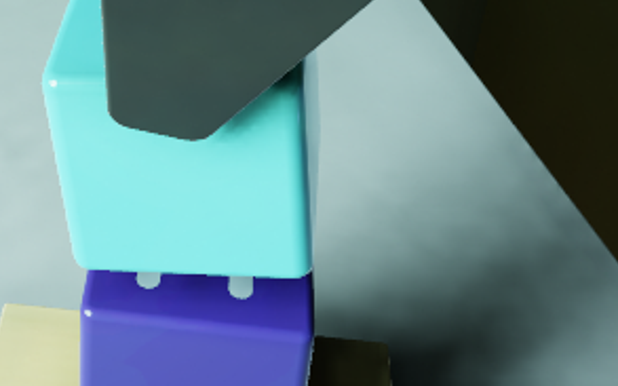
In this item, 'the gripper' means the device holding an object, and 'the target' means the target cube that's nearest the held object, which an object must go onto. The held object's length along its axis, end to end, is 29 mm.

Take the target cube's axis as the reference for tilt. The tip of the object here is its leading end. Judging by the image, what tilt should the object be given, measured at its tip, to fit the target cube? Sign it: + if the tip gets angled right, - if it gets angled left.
-8°
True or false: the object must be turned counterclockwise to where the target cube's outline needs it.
True
